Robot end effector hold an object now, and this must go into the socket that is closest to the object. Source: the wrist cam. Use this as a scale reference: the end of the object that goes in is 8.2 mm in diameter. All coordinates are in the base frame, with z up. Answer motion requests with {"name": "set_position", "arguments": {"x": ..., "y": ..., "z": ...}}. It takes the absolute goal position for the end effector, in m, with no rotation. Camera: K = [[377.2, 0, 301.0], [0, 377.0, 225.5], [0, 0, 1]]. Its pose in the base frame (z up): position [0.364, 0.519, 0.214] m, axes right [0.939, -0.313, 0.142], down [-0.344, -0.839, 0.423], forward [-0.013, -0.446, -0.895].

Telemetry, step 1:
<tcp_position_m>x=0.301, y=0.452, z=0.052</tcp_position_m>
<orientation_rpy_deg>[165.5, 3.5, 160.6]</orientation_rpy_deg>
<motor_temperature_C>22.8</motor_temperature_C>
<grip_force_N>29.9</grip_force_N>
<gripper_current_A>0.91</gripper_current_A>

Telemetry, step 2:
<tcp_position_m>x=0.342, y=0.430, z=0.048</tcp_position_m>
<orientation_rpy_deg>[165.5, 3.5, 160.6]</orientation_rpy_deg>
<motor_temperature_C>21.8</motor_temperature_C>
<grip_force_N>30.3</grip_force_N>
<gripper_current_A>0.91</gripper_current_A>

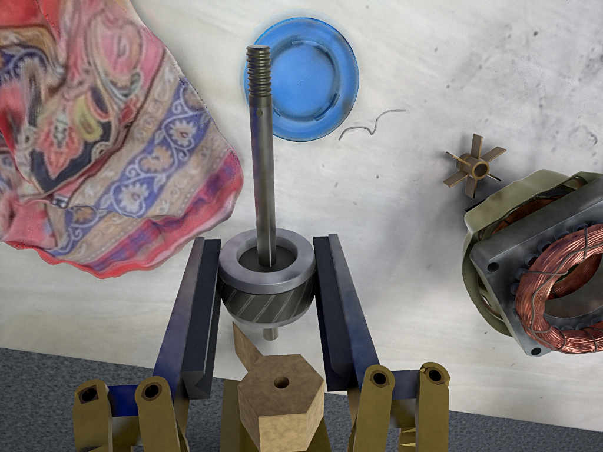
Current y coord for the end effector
0.430
